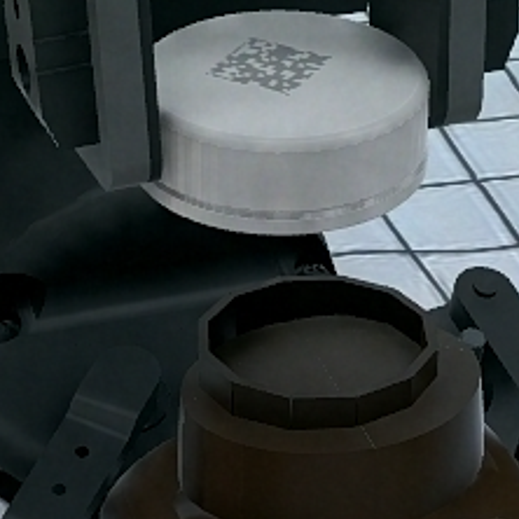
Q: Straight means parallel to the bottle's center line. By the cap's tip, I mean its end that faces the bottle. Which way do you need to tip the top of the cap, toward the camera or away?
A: away
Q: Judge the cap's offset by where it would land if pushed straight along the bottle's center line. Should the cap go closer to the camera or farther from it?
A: Closer
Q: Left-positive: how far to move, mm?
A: -4.8 mm
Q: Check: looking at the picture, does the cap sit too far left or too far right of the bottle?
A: Too far left
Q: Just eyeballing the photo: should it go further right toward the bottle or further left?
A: It should go further right.
